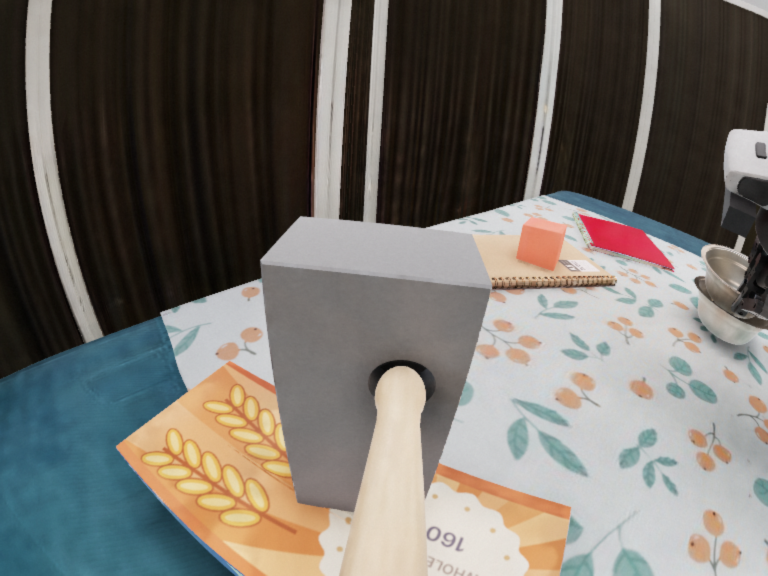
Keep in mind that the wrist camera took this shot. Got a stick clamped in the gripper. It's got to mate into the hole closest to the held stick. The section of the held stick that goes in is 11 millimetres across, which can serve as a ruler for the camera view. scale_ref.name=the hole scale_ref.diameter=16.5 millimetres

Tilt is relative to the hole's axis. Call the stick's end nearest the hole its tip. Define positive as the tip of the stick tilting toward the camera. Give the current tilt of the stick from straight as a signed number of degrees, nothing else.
8
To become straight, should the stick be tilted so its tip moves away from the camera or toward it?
It should be tilted so its tip moves away from the camera.
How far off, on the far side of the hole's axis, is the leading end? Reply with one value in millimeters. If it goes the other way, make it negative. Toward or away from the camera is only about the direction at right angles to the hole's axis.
-5.7
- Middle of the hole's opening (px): [401, 385]
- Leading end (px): [402, 370]
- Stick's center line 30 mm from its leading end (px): [392, 493]
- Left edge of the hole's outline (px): [367, 383]
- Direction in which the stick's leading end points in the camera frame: [0.09, -0.59, 0.80]
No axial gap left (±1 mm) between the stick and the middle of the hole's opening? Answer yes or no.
Yes
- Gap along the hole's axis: 0.9 mm
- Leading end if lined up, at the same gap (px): [401, 388]
